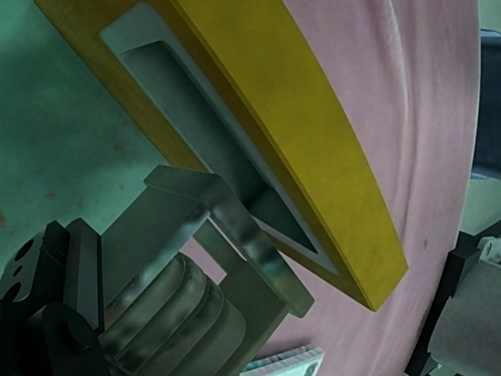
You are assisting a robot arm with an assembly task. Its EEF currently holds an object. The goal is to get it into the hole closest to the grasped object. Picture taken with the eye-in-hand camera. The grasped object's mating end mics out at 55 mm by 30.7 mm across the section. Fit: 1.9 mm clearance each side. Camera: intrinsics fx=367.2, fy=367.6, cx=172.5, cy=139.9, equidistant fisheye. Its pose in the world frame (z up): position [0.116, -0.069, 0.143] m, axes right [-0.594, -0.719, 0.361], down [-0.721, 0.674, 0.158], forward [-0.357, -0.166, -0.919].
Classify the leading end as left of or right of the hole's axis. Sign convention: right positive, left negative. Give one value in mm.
+18.7

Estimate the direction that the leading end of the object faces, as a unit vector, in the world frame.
[-0.02, -0.98, -0.18]

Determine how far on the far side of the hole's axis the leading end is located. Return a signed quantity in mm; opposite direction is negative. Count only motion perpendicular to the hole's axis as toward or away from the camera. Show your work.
Leading end at (240, 236), hole at (218, 152)
Gap along the axis ≈ 7.1 mm
Pushed straight in, it lands at (257, 218)
Its miss has a component of 18.9 px away from the camera
Scale that way ≈ 0.81 px/mm
Offset = 18.9 / 0.81 = 23.3 mm
So: +23.3

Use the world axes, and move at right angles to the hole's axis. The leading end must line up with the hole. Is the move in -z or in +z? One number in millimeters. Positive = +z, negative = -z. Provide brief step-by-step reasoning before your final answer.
Move right ≈ -18.7 mm, along [-0.83, 0.00, 0.56]
Move away from the camera ≈ -23.4 mm, along [-0.56, 0.00, -0.83]
z: -18.7 × 0.56 + -23.4 × -0.83 = 8.9 mm
So: +8.9

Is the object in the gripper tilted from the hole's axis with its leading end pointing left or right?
Left

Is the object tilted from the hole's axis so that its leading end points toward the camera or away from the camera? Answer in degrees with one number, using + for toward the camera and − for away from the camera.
-9

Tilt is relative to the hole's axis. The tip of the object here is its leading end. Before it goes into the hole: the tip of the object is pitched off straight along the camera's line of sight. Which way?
Away from the lens

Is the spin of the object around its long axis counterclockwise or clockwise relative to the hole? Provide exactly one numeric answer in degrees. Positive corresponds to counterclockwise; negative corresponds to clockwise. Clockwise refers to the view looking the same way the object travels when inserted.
+1

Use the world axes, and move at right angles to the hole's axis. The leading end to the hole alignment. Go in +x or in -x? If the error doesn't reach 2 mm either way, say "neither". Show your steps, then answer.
Move right ≈ -18.7 mm, along [-0.83, 0.00, 0.56]
Move away from the camera ≈ -23.4 mm, along [-0.56, 0.00, -0.83]
x: -18.7 × -0.83 + -23.4 × -0.56 = 28.6 mm
So: +x
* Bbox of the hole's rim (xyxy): [117, 38, 320, 256]
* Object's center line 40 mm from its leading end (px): (144, 346)
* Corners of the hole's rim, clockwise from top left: (117, 53), (165, 38), (320, 256), (244, 210)
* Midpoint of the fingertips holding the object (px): (132, 311)
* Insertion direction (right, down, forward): [0.72, -0.67, 0.17]
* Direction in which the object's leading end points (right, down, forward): [0.65, -0.68, 0.34]
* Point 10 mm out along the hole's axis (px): (186, 183)
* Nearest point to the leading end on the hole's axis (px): (195, 174)
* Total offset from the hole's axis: 29.9 mm
